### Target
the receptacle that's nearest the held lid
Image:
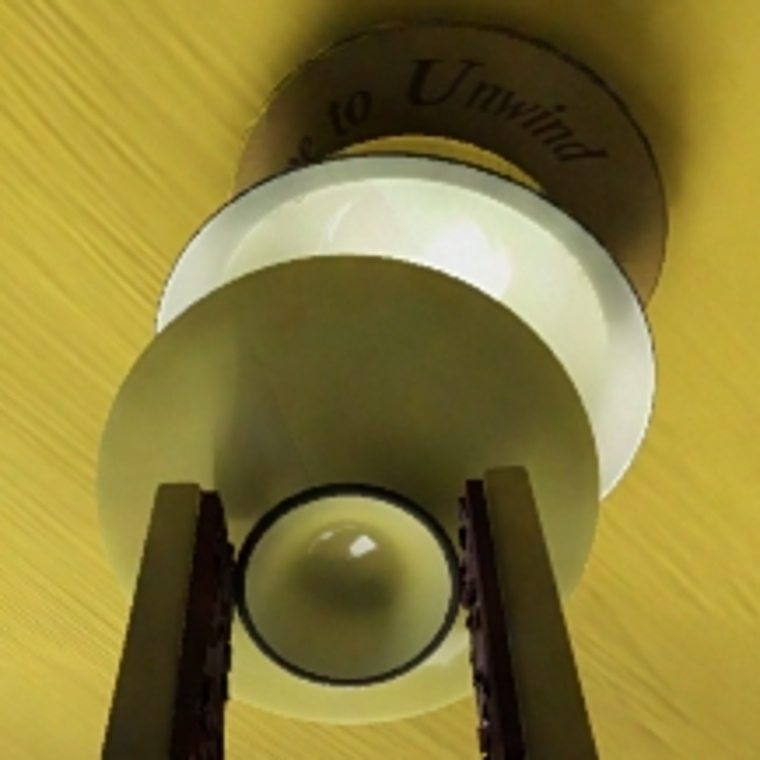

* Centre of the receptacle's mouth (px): [399, 387]
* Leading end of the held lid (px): [348, 503]
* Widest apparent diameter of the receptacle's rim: 482 px
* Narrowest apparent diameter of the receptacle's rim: 392 px
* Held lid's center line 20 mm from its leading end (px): [347, 556]
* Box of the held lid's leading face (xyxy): [98, 253, 598, 718]
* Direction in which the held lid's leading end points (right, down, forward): [-0.01, -0.07, 1.00]
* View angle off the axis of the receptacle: 36°
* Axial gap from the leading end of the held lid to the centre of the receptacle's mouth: 37.7 mm
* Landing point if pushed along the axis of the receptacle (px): [380, 361]
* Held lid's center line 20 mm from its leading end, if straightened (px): [325, 600]
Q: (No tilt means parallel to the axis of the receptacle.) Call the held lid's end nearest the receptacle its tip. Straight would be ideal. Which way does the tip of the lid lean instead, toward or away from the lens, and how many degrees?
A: Away from the lens, 23°
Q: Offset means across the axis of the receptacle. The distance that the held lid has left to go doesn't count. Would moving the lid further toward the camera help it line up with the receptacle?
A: No
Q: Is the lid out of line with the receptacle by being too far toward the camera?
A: Yes
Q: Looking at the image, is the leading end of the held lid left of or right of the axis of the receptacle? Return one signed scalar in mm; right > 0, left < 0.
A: -4.3
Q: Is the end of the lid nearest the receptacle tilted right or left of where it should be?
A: left
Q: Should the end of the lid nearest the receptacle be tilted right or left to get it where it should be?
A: right
